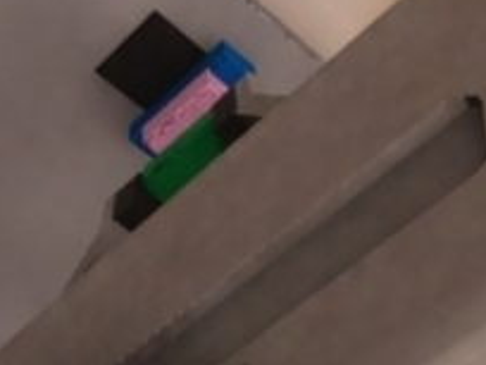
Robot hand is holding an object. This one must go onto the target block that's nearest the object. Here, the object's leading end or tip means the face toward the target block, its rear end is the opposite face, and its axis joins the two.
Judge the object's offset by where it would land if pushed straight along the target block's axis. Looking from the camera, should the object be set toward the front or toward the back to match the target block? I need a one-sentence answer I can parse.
It should be set toward the back.
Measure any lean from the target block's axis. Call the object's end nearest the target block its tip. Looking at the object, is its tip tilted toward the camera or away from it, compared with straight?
away
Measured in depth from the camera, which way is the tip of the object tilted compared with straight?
Away from the camera
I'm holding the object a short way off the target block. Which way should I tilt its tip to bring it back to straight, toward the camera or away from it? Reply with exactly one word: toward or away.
toward
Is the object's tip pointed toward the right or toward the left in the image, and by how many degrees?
Toward the right, 6.5°
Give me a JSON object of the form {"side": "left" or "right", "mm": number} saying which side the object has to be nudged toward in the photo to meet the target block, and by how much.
{"side": "left", "mm": 2}
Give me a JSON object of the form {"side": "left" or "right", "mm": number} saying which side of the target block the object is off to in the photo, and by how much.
{"side": "right", "mm": 2}
